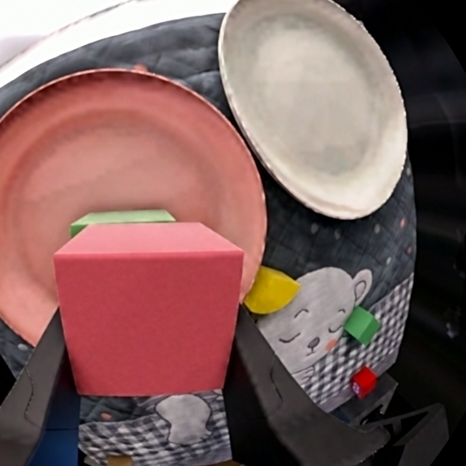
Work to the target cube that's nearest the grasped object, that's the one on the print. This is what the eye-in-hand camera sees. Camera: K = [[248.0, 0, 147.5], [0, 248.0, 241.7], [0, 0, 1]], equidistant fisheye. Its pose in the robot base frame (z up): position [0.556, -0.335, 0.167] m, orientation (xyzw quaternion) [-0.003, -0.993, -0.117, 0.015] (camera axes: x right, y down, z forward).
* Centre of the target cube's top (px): (124, 274)
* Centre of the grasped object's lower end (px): (145, 276)
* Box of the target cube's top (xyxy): [68, 219, 177, 320]
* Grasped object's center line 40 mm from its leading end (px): (149, 321)
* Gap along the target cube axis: 3.2 mm
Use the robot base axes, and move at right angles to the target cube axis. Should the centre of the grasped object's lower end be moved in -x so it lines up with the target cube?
No
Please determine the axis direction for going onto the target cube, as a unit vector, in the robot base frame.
[0.00, 0.00, -1.00]
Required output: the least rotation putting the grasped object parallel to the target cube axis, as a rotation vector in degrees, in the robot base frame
[0, 0, 0]
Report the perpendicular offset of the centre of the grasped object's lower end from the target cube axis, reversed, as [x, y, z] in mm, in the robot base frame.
[9.8, 0.3, 0.0]
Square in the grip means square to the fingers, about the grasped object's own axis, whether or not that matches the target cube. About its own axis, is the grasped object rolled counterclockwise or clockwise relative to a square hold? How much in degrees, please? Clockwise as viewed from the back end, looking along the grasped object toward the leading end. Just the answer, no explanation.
Clockwise, 1 deg
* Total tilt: 1 deg
